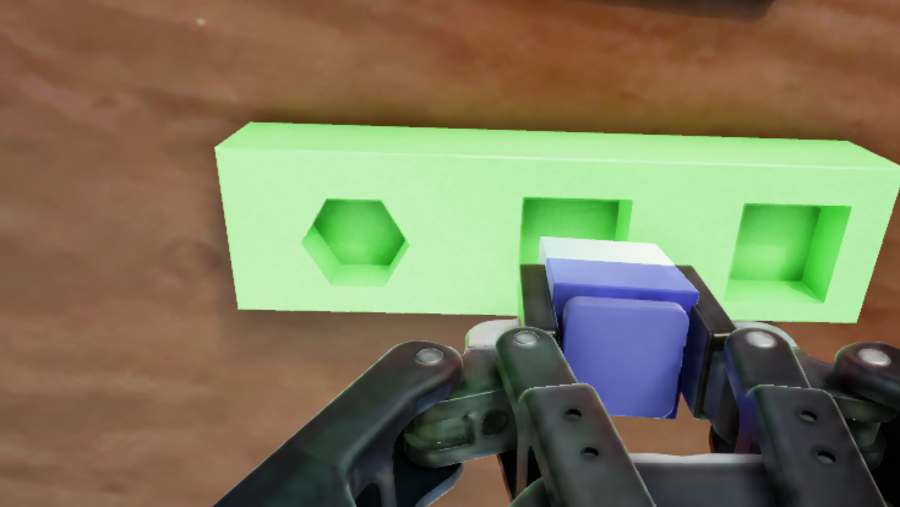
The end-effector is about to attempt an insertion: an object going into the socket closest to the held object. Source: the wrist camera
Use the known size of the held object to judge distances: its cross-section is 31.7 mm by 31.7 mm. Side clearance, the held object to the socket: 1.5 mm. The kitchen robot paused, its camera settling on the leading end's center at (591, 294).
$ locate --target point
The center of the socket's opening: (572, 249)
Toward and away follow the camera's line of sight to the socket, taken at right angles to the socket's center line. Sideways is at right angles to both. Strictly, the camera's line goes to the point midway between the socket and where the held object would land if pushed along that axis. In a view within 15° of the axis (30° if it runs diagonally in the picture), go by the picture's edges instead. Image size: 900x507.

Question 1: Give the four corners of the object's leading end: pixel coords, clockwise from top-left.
(540, 235), (656, 243), (639, 349), (529, 342)
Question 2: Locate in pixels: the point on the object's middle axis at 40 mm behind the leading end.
(618, 355)
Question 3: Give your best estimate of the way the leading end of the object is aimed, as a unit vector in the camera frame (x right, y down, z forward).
[0.00, -0.34, 0.94]
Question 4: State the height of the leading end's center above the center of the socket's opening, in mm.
33 mm
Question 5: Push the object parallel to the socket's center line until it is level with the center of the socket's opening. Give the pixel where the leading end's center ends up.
(575, 249)
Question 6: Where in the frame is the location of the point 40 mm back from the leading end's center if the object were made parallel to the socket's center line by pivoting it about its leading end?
(619, 373)
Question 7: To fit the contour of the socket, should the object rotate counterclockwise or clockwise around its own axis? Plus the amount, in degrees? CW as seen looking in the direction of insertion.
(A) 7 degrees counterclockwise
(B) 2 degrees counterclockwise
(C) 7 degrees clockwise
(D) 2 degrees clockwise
B
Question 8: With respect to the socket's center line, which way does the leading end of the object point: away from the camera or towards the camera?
Away
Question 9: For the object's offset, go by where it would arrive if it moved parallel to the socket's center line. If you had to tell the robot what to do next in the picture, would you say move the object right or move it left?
I'd say move it left.
